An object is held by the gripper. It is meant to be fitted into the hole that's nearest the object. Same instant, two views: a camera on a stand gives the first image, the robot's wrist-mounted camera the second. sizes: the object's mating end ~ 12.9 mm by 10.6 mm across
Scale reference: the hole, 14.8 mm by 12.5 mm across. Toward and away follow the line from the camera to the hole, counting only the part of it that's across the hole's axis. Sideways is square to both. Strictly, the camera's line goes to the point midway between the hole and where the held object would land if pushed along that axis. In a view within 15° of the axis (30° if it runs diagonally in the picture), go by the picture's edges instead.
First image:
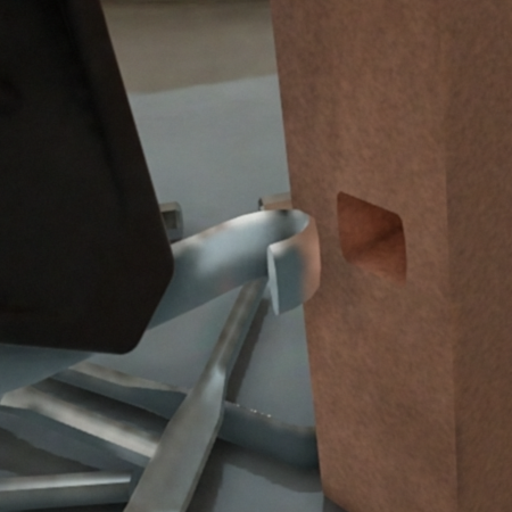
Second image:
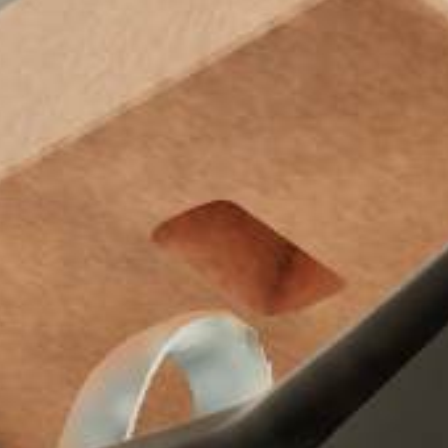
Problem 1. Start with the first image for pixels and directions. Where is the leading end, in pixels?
[312, 243]
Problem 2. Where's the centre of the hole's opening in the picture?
[371, 238]
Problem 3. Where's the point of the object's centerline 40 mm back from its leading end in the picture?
[13, 375]
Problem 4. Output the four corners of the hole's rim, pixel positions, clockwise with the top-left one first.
[334, 188], [404, 216], [408, 290], [341, 258]
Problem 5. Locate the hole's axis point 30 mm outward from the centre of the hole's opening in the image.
[197, 336]
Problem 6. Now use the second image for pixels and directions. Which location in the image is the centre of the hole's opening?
[247, 259]
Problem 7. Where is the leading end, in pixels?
[211, 331]
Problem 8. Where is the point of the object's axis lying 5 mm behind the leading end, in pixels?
[189, 380]
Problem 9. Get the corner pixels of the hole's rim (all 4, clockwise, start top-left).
[140, 232], [221, 193], [356, 287], [270, 320]
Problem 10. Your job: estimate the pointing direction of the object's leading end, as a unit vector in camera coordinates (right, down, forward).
[0.36, -0.79, 0.50]
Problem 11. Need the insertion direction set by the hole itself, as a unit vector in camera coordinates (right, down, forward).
[0.33, -0.83, 0.45]
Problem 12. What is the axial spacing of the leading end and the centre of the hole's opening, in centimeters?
0.93 cm
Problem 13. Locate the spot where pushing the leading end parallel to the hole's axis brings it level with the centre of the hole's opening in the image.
[247, 238]
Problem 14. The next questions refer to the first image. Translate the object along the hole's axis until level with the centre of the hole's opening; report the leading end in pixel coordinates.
[360, 218]
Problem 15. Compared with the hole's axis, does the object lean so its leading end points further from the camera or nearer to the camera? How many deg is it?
nearer, 2°
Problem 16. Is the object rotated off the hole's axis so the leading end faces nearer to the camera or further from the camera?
nearer
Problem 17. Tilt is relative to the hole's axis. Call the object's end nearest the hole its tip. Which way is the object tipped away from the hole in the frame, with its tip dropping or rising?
dropping
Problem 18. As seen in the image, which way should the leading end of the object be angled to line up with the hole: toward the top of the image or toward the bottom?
top
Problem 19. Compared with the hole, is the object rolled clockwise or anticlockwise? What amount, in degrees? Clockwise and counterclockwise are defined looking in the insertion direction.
anticlockwise, 1°
